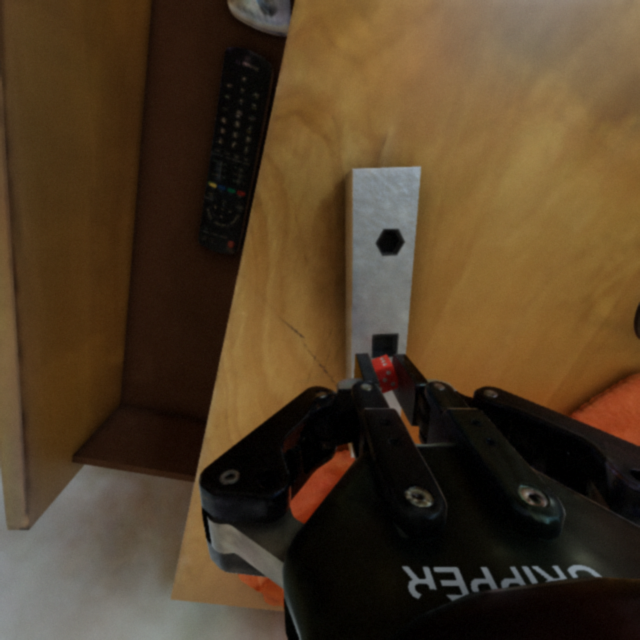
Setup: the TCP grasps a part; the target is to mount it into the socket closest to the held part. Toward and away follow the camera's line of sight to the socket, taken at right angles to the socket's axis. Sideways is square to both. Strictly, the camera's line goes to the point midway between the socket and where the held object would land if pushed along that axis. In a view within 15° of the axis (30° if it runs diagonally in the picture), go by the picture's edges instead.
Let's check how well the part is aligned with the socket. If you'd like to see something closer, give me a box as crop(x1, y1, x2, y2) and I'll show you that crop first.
crop(310, 300, 410, 400)
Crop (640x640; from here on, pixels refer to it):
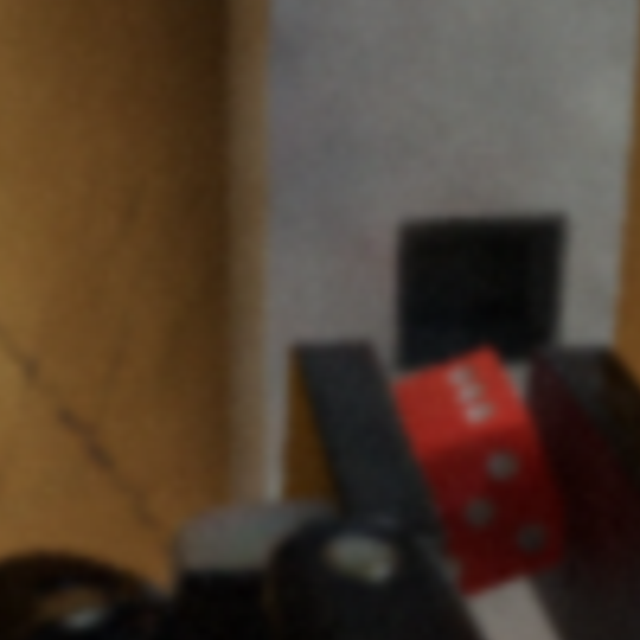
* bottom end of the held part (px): (442, 439)
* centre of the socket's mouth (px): (480, 294)
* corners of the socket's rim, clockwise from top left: (406, 228), (560, 219), (551, 358), (401, 366)
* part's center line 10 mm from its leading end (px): (465, 493)
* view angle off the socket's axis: 30.3°
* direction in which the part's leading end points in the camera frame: [0.00, -0.29, 0.96]
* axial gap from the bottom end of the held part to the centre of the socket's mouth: 20 mm
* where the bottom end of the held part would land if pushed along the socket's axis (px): (393, 335)
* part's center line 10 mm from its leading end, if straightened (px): (471, 500)
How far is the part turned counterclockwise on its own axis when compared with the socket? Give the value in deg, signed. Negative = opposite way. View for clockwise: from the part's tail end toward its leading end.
20.7
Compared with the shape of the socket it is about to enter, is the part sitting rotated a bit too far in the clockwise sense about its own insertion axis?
No
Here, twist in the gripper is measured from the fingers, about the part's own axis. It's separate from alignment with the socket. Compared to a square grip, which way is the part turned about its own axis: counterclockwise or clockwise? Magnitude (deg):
counterclockwise, 22.8°
